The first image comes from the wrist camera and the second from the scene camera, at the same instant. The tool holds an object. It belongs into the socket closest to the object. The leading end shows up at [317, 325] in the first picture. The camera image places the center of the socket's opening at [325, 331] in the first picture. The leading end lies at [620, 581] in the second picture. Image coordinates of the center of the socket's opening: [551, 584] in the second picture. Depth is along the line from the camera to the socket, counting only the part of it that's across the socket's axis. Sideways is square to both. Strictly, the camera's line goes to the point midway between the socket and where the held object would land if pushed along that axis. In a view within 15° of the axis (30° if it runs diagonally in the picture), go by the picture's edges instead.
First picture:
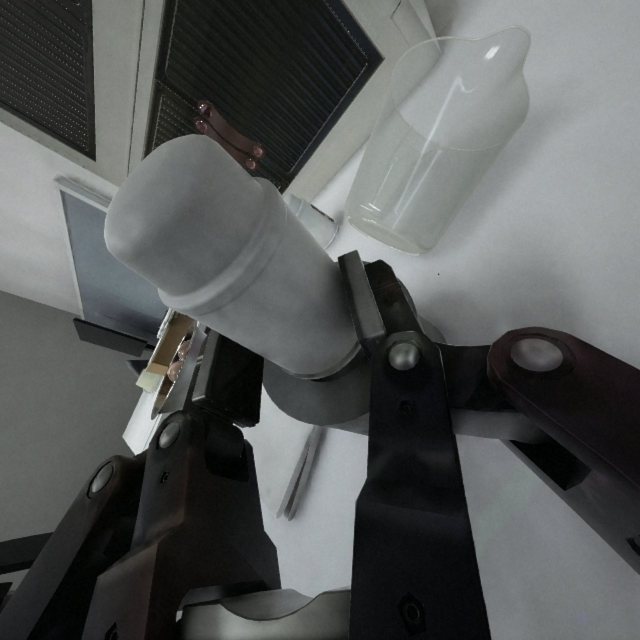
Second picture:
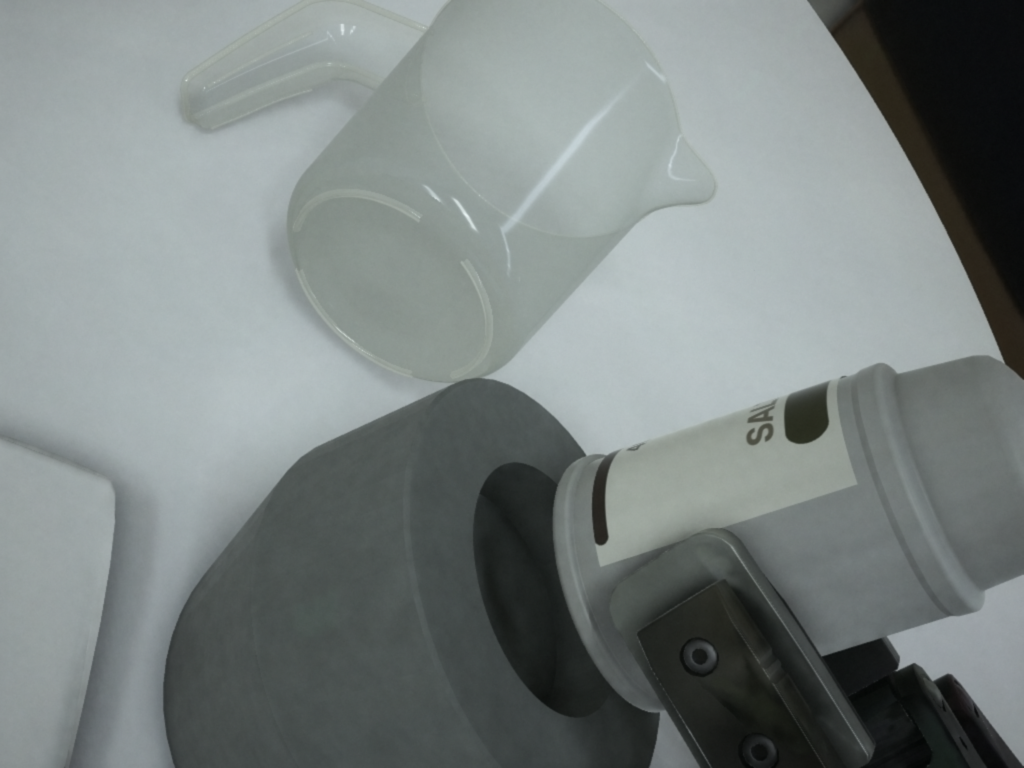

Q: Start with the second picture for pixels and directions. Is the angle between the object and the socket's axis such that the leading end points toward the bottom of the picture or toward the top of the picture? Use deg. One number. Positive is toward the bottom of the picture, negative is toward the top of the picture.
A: -1
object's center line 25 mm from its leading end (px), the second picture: [756, 540]
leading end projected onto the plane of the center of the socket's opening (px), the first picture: [330, 336]
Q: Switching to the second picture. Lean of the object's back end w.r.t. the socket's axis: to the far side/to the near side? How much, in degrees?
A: 0°
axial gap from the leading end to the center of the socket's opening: 12 mm
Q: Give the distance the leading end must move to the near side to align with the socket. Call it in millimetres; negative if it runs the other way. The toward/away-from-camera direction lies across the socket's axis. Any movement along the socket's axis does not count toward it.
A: +2
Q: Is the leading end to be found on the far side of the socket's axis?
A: yes
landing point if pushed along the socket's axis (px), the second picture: [561, 600]
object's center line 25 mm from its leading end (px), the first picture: [281, 295]
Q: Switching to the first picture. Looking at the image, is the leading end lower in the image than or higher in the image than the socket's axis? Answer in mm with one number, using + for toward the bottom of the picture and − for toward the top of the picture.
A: 0
